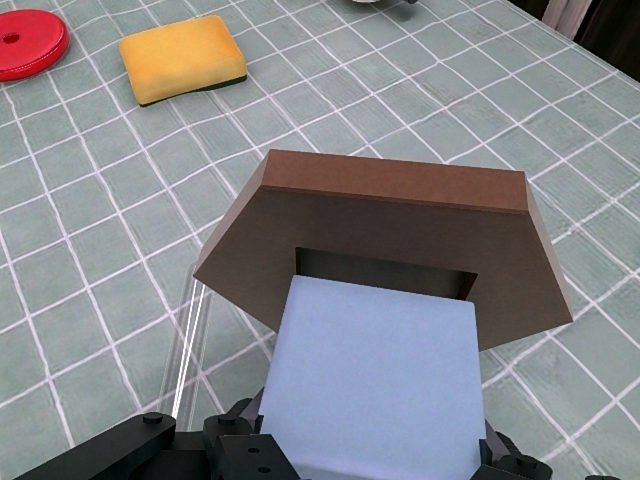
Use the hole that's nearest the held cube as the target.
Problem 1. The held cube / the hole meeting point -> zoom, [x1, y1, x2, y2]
[220, 90, 610, 480]
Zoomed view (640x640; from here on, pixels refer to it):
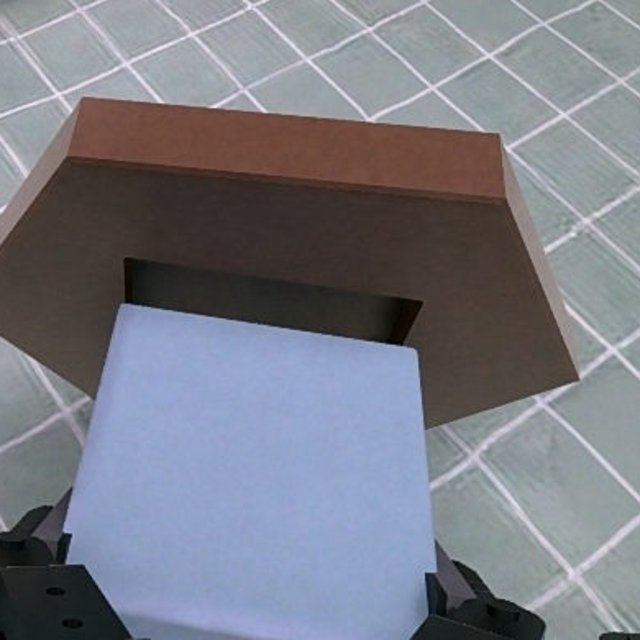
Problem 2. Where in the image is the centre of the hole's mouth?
x=254, y=344
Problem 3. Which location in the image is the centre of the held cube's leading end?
x=250, y=410
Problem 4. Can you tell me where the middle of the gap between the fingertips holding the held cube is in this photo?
x=242, y=558
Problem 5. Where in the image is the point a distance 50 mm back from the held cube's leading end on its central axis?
x=231, y=607
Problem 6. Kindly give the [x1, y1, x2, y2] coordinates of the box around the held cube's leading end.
[104, 299, 422, 501]
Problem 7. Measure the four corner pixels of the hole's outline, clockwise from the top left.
x=107, y=256, x=430, y=291, x=368, y=412, x=129, y=382
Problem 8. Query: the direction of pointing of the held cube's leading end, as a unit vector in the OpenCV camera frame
[0.16, -0.68, 0.72]
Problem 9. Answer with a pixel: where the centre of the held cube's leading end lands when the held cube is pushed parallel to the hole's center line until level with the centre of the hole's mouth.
x=255, y=350
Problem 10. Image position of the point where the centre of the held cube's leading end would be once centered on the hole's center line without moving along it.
x=249, y=404
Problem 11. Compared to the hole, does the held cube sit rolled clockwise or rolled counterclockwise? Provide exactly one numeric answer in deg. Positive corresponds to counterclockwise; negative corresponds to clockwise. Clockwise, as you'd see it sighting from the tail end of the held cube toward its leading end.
1
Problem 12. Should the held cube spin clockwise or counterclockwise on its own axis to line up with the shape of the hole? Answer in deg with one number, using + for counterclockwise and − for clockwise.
-1
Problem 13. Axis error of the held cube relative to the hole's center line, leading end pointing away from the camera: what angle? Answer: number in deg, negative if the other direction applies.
14
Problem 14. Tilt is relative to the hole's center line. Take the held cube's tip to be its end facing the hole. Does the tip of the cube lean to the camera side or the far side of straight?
It leans to the far side, by 14°.
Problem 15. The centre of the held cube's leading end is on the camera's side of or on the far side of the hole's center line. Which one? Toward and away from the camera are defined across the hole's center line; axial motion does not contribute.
far side
